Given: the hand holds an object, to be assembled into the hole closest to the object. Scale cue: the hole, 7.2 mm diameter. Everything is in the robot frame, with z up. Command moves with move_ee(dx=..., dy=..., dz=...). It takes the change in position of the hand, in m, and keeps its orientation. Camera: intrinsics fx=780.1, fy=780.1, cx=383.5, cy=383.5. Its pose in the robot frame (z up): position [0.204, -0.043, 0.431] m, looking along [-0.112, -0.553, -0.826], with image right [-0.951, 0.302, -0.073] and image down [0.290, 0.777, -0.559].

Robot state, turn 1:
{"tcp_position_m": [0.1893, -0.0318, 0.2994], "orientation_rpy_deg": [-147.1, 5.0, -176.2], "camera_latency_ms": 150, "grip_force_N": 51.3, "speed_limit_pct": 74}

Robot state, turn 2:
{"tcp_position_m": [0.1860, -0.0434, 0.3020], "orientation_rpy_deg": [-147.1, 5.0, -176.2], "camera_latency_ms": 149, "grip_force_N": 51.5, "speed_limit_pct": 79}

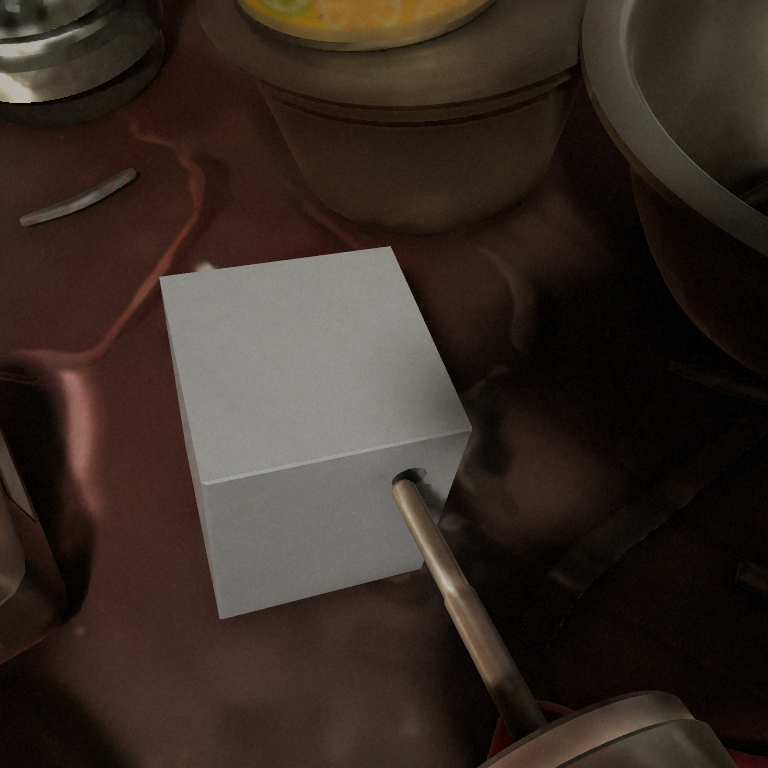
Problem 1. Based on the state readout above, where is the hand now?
[0.1860, -0.0434, 0.3020]

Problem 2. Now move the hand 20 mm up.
move_ee(dx=0.0000, dy=0.0000, dz=0.0200)

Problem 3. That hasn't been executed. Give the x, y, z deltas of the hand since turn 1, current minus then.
[-0.0033, -0.0116, 0.0026]
